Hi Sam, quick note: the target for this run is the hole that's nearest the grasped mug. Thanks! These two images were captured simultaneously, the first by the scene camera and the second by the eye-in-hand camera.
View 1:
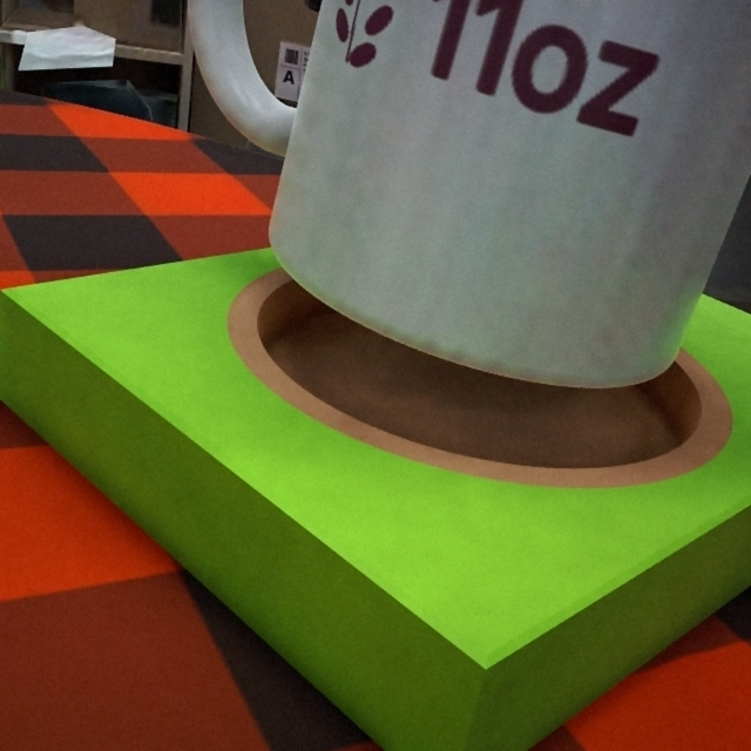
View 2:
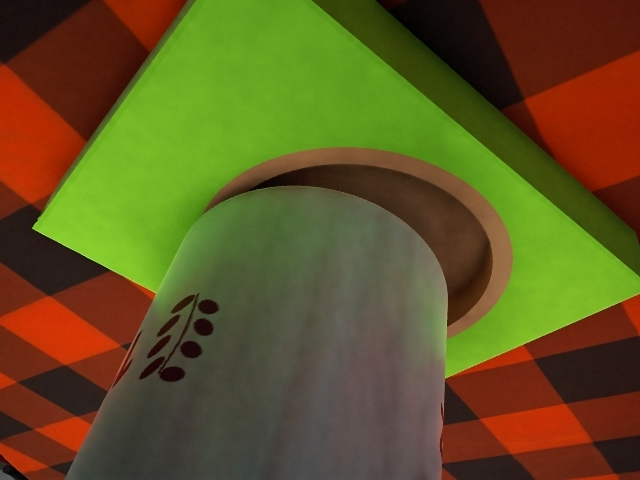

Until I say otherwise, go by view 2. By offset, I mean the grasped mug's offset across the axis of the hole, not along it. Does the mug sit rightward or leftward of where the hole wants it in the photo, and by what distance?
Leftward, 11.2 mm

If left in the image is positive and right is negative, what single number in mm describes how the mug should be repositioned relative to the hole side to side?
-11.2 mm

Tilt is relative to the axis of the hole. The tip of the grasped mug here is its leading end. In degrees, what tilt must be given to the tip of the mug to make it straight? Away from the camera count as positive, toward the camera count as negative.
-5°

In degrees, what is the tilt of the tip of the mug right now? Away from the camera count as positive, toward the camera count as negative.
+5°

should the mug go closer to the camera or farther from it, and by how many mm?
closer to the camera, 4.3 mm

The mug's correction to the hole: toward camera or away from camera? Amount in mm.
Toward camera, 4.3 mm.

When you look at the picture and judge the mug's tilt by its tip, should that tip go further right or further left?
The tip should go further left.
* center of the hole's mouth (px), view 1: x=477, y=348
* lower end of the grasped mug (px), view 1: x=467, y=294
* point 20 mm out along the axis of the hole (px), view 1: x=500, y=250
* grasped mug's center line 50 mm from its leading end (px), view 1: x=549, y=41
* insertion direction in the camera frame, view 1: [-0.16, 0.89, 0.44]
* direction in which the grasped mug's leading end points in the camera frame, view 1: [-0.26, 0.88, 0.40]
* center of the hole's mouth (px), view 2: x=349, y=269
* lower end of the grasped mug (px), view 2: x=310, y=289
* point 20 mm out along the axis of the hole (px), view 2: x=344, y=323
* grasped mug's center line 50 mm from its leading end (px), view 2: x=276, y=434
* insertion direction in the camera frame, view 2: [0.11, -0.73, 0.67]
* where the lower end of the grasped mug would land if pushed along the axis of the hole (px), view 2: x=312, y=273
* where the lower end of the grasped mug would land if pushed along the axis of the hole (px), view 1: x=461, y=322
